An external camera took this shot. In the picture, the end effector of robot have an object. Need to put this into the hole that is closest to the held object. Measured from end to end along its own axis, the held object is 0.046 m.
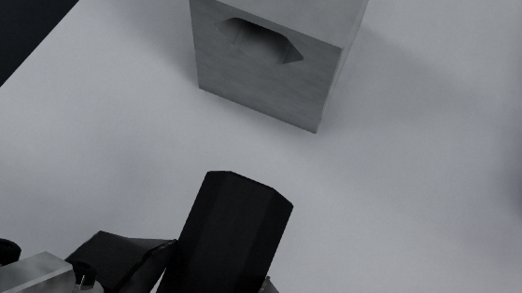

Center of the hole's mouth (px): (259, 41)
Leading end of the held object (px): (251, 186)
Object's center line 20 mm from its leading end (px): (219, 265)
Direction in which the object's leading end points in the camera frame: [0.38, -0.90, 0.23]
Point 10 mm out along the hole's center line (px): (243, 77)
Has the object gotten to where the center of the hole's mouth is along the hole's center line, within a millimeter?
No
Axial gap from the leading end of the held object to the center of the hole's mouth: 34.9 mm
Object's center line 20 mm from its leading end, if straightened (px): (218, 265)
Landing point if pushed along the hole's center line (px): (304, 58)
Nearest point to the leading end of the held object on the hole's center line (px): (204, 168)
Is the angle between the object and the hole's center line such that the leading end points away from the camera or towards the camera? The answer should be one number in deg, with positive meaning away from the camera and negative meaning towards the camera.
-1
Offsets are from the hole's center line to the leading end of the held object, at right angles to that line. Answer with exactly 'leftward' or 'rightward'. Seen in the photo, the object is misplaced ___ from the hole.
rightward
